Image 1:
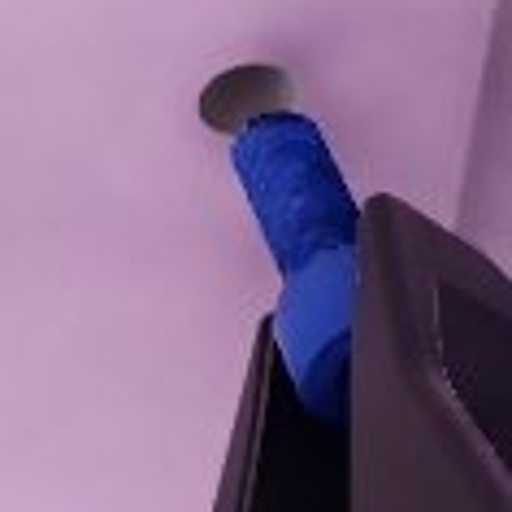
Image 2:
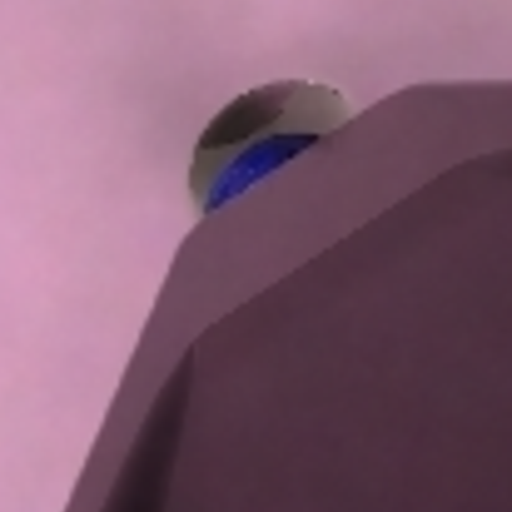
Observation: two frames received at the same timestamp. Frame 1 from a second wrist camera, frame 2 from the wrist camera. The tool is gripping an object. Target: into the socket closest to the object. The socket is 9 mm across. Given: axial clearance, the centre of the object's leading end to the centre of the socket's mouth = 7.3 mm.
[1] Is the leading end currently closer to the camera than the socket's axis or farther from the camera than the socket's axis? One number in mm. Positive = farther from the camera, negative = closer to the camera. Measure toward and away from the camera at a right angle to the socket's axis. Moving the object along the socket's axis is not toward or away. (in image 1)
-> -1.7

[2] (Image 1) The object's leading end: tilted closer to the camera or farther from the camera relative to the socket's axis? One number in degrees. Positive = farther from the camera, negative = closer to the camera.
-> 5

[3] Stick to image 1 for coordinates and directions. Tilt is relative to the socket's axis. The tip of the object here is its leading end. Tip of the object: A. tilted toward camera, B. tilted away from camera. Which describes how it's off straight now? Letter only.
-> B

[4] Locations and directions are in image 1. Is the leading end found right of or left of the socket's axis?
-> right

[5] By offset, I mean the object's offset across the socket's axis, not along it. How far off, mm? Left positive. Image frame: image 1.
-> -1.2 mm

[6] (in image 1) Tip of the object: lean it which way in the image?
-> Right

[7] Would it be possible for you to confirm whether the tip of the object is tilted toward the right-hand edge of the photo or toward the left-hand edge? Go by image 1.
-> It is tilted toward the left-hand edge.
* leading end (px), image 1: [274, 143]
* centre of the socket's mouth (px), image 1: [248, 101]
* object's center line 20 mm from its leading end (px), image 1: [346, 298]
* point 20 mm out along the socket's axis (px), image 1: [293, 269]
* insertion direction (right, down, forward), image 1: [-0.22, -0.75, 0.63]
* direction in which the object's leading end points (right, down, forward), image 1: [-0.32, -0.65, 0.69]
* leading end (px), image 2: [290, 216]
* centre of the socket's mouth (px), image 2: [284, 172]
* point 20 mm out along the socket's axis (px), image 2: [411, 373]
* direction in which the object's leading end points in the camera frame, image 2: [-0.24, -0.14, 0.96]
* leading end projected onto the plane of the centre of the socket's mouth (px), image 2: [250, 151]
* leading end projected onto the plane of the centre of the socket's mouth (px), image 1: [258, 85]
